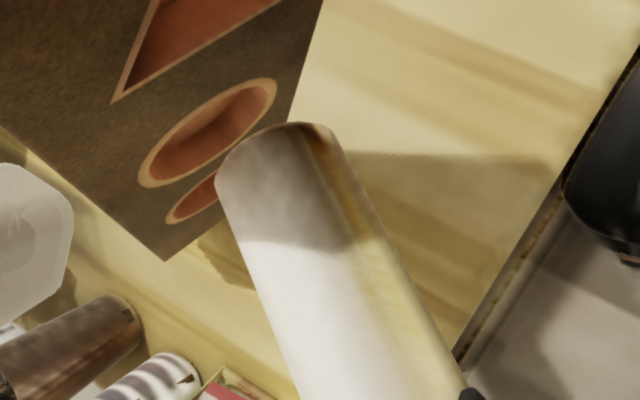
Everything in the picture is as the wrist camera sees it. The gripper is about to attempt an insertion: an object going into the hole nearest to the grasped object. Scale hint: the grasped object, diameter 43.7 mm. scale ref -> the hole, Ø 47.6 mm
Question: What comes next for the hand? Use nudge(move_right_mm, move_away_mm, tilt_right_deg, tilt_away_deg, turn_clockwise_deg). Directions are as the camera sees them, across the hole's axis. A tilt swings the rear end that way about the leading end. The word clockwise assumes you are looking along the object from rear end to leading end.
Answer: nudge(-11.8, -3.4, 13, 17, 0)
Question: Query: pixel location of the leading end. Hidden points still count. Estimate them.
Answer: (272, 155)
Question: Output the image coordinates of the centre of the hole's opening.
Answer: (211, 135)
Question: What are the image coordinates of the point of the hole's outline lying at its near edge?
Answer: (193, 116)
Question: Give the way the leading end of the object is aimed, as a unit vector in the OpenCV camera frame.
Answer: [-0.41, -0.84, 0.35]
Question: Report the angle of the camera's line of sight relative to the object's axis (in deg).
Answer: 62.4°
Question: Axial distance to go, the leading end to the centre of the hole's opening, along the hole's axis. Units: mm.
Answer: 17.4 mm
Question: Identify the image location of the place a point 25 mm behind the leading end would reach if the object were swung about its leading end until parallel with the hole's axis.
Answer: (318, 212)
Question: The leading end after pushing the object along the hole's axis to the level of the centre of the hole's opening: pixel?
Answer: (241, 115)
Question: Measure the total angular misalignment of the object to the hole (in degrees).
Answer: 20.8°
